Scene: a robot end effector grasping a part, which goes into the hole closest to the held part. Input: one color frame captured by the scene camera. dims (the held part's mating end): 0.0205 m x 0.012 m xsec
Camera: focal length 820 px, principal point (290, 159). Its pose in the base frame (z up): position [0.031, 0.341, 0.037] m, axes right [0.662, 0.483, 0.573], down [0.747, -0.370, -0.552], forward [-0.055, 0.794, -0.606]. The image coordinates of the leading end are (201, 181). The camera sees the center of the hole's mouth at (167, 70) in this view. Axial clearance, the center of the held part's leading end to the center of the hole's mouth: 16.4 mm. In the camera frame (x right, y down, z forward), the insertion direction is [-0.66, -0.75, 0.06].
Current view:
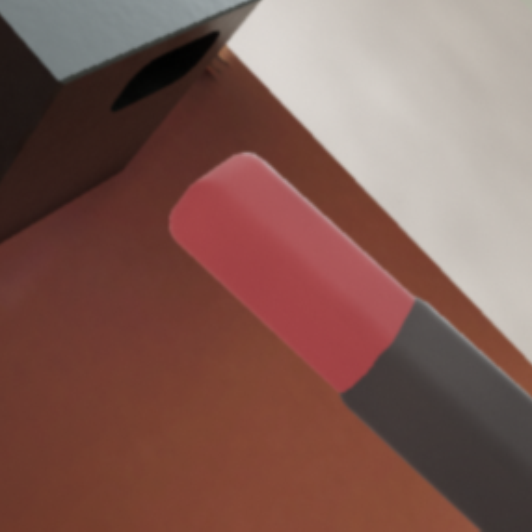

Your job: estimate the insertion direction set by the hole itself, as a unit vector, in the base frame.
[-1.00, 0.00, 0.00]
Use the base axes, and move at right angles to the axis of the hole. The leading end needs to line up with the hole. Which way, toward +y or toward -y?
+y
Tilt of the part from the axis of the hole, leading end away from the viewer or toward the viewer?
Away
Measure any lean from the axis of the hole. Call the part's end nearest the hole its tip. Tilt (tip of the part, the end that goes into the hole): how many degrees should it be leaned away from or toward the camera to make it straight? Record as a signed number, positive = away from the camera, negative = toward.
-1.5°
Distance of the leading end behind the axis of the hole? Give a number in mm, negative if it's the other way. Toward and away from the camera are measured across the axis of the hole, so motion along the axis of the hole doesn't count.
+1
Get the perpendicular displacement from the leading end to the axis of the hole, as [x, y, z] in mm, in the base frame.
[0.0, 4.3, 6.0]
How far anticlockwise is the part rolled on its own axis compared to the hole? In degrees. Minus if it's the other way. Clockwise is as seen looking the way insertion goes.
-8.5
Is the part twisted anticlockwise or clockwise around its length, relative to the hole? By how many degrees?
8.5 degrees clockwise
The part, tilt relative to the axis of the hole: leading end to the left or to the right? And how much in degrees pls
6.8 degrees left
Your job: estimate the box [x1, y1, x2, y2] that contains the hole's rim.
[110, 31, 219, 111]
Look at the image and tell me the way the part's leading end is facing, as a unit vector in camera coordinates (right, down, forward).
[-0.75, -0.66, 0.07]
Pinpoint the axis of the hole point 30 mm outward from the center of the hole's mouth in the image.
(296, 216)
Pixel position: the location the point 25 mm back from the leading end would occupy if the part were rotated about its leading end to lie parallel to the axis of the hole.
(309, 305)
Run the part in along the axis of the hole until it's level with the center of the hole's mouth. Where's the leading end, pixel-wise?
(131, 102)
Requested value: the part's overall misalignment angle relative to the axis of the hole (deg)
7.0
